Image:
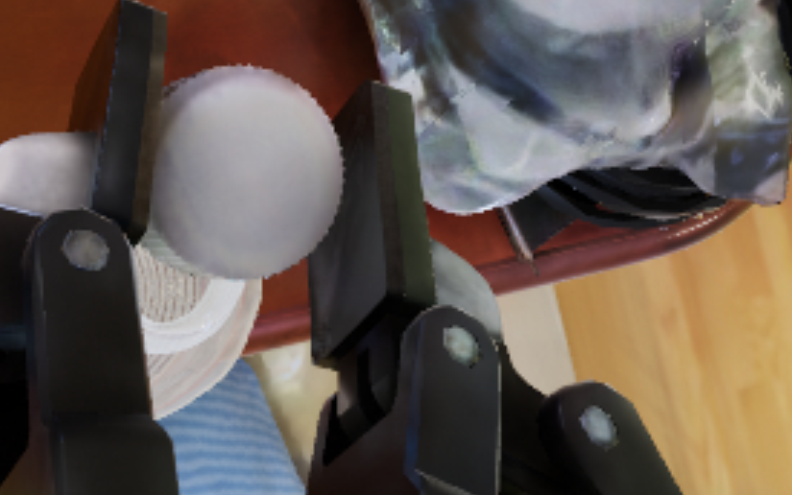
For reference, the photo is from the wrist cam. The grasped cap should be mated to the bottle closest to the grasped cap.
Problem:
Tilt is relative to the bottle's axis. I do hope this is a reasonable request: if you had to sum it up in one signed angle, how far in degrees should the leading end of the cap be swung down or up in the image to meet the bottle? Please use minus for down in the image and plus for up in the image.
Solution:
-5°
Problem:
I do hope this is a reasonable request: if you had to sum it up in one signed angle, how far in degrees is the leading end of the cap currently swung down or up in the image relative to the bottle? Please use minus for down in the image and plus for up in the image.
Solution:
+5°
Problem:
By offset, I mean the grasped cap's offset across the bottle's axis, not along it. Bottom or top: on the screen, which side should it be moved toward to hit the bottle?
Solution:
bottom
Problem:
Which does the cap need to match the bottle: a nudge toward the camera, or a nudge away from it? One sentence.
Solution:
It needs a nudge toward the camera.
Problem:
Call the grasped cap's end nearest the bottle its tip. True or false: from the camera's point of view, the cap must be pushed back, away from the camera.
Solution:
False
